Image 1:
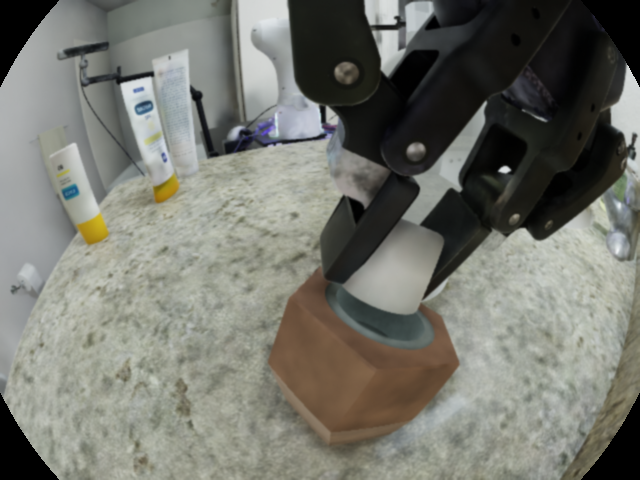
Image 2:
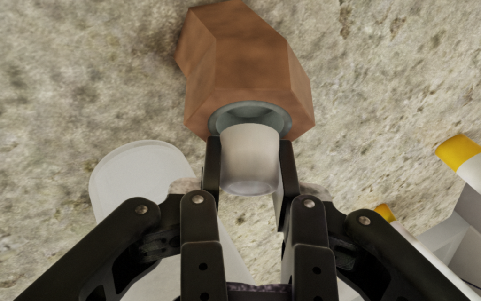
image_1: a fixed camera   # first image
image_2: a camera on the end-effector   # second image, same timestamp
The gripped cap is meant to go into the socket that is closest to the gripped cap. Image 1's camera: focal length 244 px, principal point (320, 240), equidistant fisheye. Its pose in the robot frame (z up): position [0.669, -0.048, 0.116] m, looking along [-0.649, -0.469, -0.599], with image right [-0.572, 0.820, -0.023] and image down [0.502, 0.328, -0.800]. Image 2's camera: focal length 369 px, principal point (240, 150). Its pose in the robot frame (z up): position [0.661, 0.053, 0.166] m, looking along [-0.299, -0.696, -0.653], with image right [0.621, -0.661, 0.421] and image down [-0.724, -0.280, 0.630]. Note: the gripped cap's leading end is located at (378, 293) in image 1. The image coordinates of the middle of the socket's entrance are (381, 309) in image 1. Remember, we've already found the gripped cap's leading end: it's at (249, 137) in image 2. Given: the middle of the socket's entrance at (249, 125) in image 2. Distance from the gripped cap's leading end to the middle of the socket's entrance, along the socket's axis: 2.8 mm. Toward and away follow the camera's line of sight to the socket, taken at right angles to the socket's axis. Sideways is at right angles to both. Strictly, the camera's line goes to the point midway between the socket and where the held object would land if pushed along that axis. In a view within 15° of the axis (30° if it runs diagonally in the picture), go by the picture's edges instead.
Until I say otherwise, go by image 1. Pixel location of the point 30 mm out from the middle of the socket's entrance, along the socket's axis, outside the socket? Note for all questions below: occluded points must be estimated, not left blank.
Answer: (423, 217)
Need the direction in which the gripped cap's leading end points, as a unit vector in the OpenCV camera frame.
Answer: [-0.32, 0.93, 0.17]
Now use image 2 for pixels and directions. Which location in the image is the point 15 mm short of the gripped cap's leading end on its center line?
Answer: (249, 168)
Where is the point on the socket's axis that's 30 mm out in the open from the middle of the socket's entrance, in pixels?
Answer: (251, 189)
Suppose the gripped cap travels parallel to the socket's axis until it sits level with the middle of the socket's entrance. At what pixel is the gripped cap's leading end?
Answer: (249, 131)
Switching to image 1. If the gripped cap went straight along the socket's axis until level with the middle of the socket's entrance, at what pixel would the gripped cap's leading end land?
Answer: (375, 301)
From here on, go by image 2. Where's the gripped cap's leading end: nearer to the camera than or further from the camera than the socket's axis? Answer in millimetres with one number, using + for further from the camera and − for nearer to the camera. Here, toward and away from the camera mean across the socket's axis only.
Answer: 4.9
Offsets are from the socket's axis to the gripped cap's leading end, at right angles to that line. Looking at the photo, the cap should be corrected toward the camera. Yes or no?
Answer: Yes
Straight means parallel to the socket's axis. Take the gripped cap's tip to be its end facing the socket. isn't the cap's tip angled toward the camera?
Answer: yes
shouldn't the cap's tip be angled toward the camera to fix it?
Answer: no
